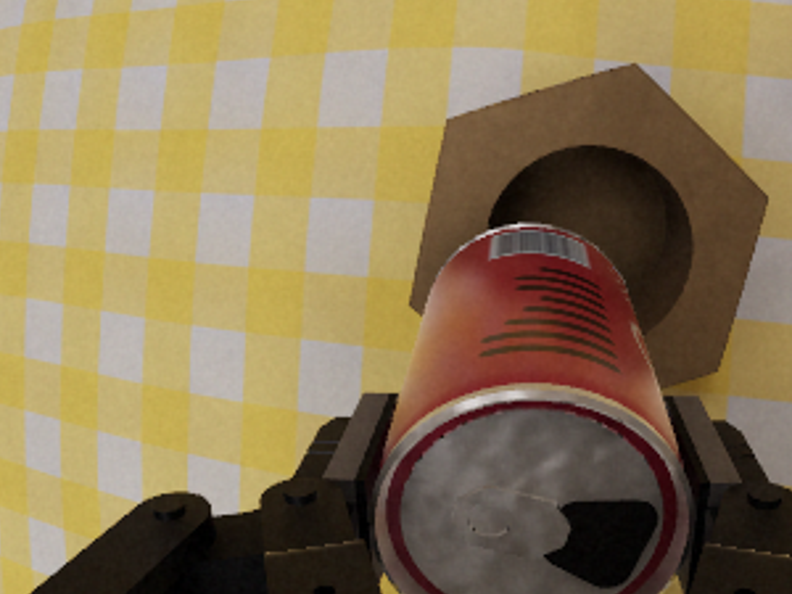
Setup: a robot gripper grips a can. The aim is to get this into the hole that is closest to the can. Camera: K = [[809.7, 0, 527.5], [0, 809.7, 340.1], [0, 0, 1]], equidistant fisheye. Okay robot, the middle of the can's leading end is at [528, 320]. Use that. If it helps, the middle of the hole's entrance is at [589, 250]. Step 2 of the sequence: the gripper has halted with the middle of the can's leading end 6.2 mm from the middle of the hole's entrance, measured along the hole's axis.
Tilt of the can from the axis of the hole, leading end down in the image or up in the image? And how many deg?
Up, 7°

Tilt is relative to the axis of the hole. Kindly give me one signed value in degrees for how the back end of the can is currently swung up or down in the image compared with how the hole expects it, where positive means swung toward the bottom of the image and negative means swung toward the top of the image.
+7°

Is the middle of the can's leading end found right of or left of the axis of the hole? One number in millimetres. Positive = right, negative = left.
-15.3

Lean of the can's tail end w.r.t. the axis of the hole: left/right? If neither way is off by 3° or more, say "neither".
neither

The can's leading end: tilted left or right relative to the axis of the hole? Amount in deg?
0°

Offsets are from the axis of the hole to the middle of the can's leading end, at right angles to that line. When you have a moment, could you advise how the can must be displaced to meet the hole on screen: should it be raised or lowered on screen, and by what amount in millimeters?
Raised, 16.2 mm

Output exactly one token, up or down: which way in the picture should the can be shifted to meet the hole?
up

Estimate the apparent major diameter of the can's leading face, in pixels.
202 px

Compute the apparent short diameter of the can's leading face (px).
186 px

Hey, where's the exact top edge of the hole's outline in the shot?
[591, 145]

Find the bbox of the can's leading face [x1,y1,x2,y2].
[427, 221, 630, 409]

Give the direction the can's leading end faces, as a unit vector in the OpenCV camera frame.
[0.00, -0.41, 0.91]

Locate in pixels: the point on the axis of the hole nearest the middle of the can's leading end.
[592, 255]

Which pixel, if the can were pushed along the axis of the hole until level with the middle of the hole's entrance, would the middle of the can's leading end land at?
[528, 313]
